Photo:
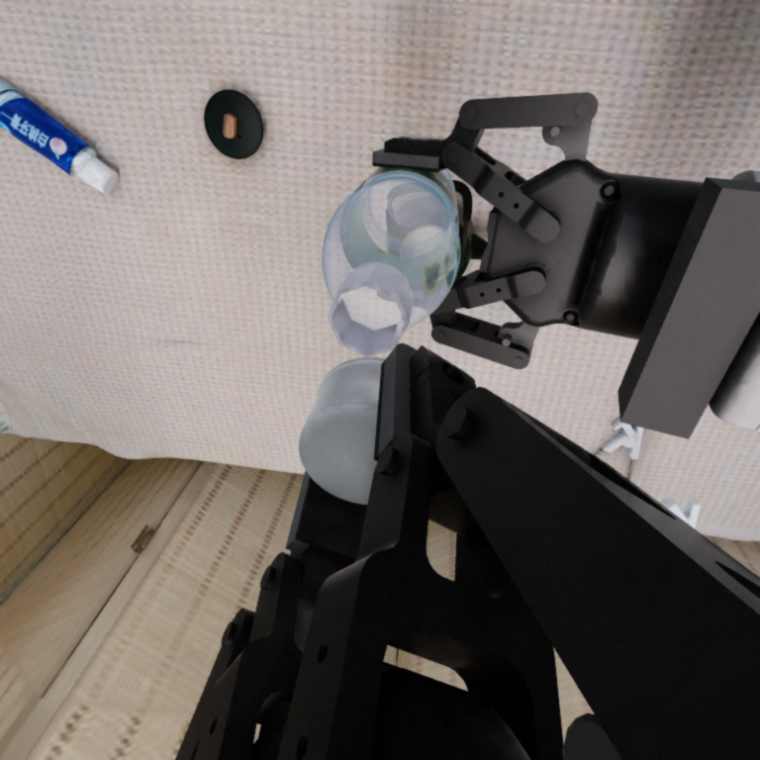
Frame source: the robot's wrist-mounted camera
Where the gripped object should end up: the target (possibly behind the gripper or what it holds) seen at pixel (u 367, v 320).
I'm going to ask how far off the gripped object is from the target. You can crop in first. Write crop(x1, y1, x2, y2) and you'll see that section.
crop(210, 190, 480, 460)
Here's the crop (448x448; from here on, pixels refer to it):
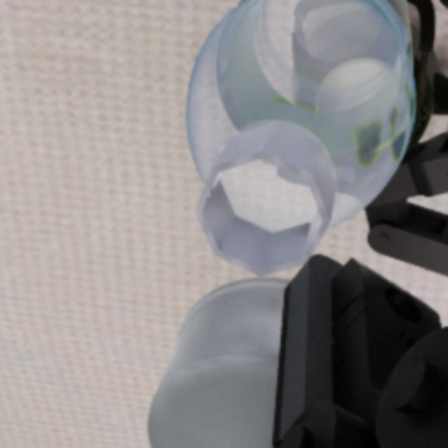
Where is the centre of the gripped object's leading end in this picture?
(274, 363)
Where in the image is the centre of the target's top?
(261, 216)
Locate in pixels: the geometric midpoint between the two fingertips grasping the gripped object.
(286, 391)
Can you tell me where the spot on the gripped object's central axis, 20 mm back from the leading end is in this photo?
(252, 442)
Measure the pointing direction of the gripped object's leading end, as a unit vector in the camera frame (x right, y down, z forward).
[0.16, -0.53, 0.83]
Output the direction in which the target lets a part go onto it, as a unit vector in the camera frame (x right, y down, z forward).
[0.12, -0.54, 0.84]
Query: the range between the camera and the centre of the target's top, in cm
14.8 cm
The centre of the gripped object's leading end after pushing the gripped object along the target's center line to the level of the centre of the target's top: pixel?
(295, 273)
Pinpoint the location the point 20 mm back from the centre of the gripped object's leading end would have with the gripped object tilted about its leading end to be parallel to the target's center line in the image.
(257, 442)
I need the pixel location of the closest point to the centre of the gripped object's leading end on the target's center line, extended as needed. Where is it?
(233, 299)
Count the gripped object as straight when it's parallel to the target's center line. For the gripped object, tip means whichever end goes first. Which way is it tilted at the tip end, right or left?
right
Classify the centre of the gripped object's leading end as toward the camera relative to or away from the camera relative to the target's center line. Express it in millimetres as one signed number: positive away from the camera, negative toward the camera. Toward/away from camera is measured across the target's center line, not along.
+10.3
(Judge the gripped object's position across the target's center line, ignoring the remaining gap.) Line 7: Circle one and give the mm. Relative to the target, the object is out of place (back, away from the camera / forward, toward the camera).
Back, away from the camera, 10.3 mm
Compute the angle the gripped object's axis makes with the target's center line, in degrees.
2°
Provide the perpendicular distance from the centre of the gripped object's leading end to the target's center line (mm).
14.1 mm
